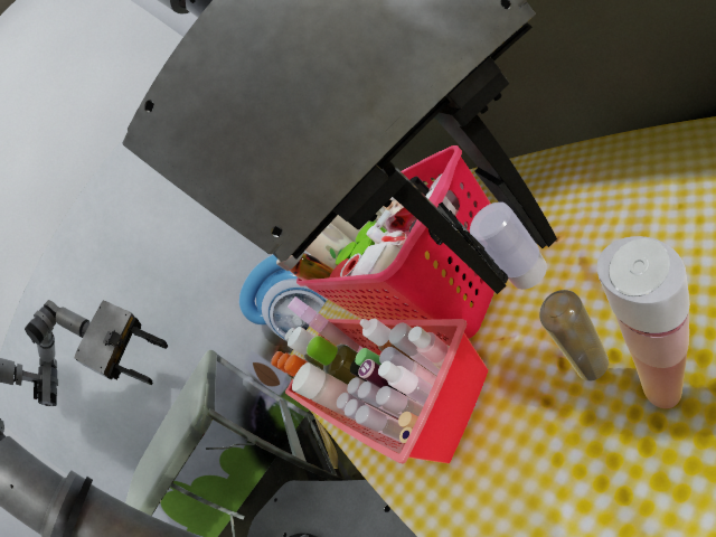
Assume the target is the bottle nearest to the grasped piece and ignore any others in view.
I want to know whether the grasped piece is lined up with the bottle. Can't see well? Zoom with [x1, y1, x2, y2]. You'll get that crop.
[470, 180, 620, 330]
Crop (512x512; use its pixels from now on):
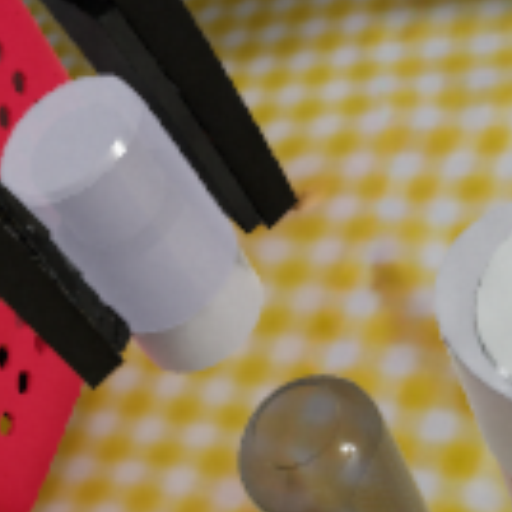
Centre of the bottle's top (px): (294, 422)
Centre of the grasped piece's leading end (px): (200, 313)
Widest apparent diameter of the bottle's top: 96 px
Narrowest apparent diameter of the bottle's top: 73 px
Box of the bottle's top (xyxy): [251, 380, 337, 465]
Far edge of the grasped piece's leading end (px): (173, 274)
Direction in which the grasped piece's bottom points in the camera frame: [0.72, 0.57, 0.39]
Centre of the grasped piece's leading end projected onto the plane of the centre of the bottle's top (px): (277, 423)
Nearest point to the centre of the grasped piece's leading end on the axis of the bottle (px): (218, 310)
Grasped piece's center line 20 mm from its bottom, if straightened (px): (143, 237)
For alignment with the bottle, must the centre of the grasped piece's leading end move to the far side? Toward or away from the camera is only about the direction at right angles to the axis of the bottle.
No
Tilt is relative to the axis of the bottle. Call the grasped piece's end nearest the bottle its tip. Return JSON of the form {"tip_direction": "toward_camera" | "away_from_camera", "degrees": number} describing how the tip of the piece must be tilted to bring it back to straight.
{"tip_direction": "toward_camera", "degrees": 2.4}
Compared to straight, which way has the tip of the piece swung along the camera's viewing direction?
Away from the camera
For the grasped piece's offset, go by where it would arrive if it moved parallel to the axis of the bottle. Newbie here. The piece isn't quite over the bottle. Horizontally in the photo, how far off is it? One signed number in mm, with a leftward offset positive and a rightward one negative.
+2.7 mm
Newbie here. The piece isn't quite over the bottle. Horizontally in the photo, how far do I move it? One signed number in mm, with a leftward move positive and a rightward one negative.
-2.7 mm
